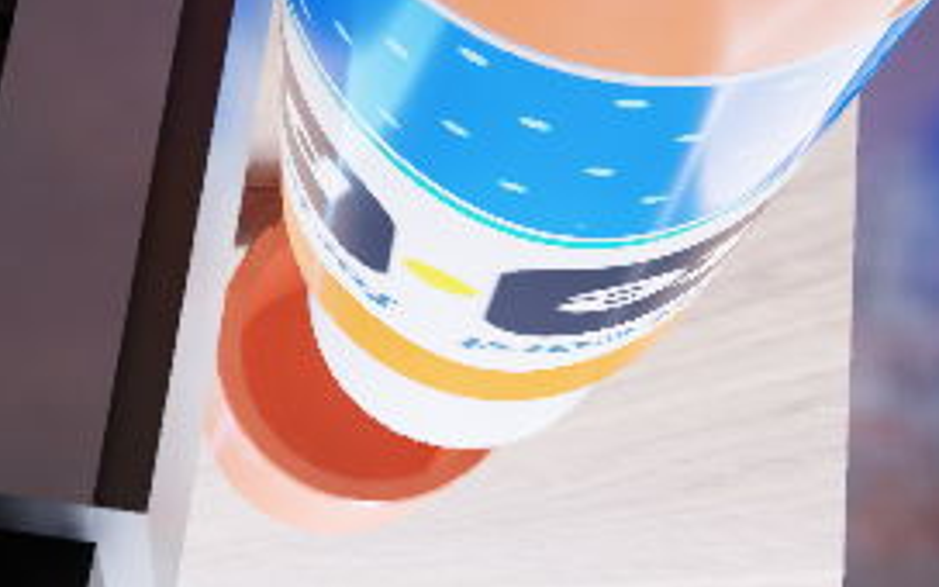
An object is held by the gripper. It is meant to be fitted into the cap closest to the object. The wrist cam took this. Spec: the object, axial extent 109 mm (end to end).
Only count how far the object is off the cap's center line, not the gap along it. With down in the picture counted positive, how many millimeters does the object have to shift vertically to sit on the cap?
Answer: -1 mm
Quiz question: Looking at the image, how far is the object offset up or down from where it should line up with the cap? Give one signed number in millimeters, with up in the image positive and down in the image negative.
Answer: -1 mm
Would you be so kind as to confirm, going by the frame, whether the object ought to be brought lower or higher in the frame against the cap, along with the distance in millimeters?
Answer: Higher, 1 mm
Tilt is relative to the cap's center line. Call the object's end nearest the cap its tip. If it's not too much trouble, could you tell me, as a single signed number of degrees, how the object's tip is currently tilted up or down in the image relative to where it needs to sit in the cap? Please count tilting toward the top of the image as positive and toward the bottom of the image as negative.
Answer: -2°
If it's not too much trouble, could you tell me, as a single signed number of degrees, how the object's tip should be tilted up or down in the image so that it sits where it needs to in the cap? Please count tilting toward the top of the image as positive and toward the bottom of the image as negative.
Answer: +2°
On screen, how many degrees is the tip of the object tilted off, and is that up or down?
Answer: 2°, down
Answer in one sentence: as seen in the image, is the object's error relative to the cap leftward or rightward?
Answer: Its error is rightward.
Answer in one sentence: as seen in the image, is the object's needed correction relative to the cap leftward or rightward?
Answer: Its needed correction is leftward.
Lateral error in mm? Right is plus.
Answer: 2 mm
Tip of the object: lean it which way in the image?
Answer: Left
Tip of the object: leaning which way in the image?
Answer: Right
